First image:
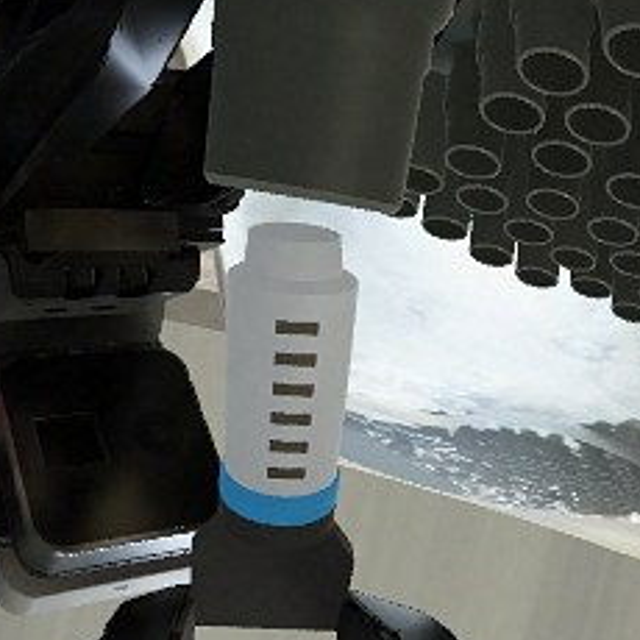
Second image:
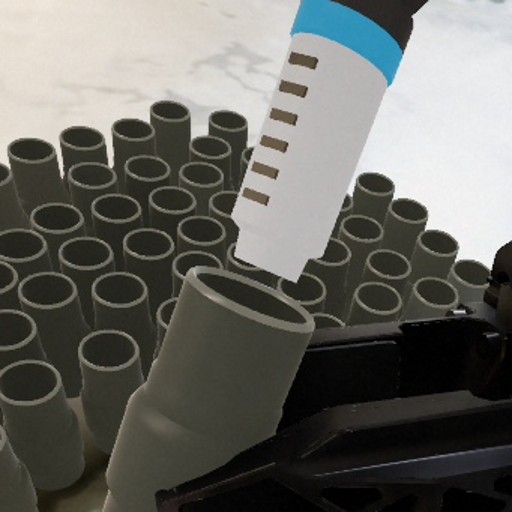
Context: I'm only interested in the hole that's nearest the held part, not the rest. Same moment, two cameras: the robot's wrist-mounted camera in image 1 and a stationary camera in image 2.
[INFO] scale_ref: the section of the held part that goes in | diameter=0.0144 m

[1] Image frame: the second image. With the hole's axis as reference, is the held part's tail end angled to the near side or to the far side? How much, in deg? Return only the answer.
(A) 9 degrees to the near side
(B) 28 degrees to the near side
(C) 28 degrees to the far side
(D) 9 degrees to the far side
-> D

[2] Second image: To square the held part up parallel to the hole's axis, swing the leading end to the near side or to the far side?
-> far side

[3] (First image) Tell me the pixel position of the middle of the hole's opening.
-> [301, 194]

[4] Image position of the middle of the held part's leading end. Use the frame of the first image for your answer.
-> [294, 231]

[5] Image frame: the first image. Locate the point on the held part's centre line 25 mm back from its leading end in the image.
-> [283, 430]

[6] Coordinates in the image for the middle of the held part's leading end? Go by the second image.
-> [265, 269]

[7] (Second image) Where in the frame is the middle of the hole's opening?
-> [254, 295]

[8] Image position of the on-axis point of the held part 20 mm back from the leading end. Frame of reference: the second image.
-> [313, 135]

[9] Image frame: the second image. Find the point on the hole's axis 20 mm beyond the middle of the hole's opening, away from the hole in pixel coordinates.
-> [302, 163]

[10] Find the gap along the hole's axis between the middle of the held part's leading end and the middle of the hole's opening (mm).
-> 4.2 mm

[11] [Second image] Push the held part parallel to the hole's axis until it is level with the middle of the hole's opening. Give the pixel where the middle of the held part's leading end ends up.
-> [255, 295]

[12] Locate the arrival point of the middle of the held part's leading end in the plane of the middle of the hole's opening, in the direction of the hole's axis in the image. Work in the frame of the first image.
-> [300, 194]
